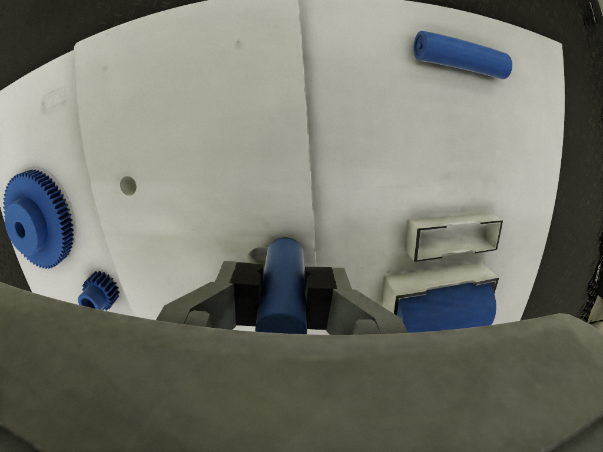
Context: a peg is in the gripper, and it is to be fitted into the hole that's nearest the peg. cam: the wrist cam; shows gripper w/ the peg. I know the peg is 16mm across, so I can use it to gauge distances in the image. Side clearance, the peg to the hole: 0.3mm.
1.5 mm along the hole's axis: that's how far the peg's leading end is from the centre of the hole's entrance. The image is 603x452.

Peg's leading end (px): (285, 252)
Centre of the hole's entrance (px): (263, 263)
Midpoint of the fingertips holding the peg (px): (283, 278)
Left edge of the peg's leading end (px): (267, 250)
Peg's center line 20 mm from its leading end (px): (283, 279)
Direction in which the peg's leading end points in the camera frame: [-0.02, -0.43, 0.90]
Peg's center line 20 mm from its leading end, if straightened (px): (285, 276)
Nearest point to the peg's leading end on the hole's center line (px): (263, 265)
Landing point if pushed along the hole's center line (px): (285, 251)
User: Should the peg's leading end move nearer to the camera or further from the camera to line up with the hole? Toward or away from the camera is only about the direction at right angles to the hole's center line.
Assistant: Further
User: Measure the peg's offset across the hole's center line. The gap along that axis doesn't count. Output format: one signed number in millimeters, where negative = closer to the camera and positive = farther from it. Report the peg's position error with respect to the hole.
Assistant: -7.3
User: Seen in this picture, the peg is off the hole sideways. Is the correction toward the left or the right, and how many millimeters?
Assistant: Toward the left, 9.3 mm
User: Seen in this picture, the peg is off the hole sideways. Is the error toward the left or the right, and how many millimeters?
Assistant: Toward the right, 9.3 mm
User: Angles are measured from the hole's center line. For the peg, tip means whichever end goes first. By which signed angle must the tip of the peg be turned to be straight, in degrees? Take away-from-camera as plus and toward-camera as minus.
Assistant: +4°
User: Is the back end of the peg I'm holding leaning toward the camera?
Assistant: No.
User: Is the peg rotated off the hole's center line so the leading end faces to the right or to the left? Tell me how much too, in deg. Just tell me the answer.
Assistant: 1° right
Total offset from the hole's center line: 11.8 mm
